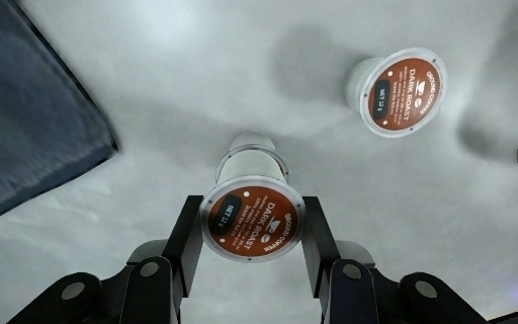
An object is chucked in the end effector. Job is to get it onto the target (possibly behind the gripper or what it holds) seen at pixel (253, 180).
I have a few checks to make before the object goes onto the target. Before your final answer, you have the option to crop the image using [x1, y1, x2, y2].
[160, 80, 340, 260]
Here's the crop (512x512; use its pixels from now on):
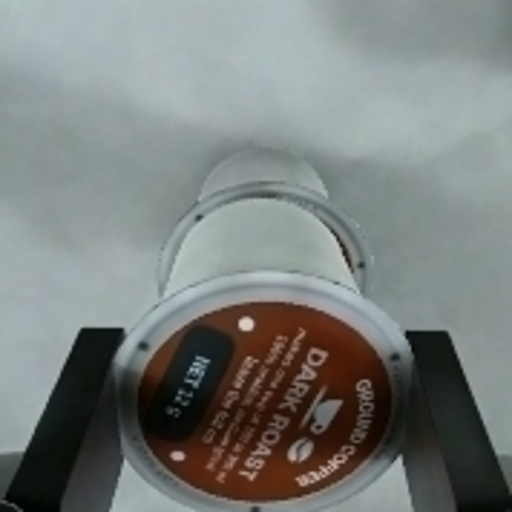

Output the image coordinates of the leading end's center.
(260, 273)

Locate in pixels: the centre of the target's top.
(266, 285)

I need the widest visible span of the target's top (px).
188 px

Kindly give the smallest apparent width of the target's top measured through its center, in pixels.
161 px

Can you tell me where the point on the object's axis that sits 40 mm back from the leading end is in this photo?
(264, 390)

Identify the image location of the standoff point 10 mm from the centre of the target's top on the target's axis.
(267, 308)

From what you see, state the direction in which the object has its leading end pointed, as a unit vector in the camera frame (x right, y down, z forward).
[-0.05, -0.43, 0.90]

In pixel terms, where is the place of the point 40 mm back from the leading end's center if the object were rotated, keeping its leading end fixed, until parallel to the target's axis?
(262, 391)

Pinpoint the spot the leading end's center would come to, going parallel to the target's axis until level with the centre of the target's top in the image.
(259, 262)

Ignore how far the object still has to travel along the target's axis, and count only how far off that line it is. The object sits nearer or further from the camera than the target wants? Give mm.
Nearer, 6.0 mm.

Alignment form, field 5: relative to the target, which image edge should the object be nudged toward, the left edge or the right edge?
Right edge

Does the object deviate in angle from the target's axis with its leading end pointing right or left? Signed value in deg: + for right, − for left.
0

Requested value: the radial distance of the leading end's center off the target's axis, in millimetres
6.2 mm

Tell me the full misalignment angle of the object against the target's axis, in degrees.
1 deg
